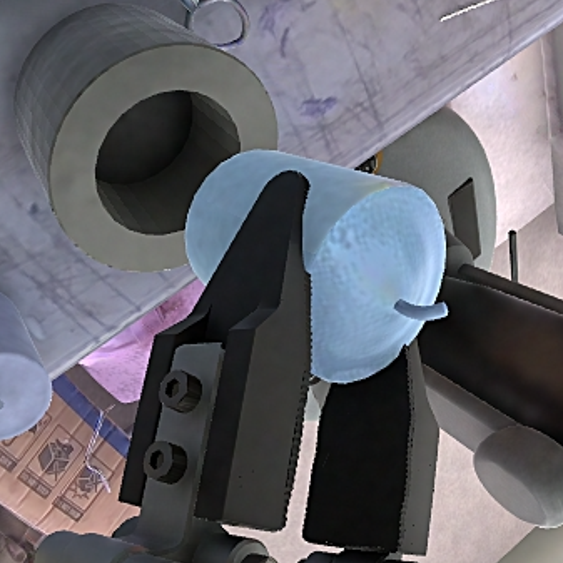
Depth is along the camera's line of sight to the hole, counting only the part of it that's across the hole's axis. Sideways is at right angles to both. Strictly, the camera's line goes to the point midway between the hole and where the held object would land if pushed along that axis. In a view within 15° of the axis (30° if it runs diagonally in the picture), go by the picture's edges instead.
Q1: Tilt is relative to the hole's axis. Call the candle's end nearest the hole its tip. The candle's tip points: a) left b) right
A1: a
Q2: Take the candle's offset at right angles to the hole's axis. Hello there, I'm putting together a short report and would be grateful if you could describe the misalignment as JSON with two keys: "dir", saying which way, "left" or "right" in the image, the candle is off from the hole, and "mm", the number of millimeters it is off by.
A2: {"dir": "right", "mm": 4}
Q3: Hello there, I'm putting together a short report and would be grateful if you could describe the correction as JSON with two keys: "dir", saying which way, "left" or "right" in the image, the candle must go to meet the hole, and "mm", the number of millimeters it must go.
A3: {"dir": "left", "mm": 4}
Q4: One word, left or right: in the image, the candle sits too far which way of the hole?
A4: right
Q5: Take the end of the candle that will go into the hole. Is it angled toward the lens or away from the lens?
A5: Away from the lens
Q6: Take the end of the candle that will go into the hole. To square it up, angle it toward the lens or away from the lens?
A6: Toward the lens
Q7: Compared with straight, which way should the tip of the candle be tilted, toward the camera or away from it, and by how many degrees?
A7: Toward the camera, 2°
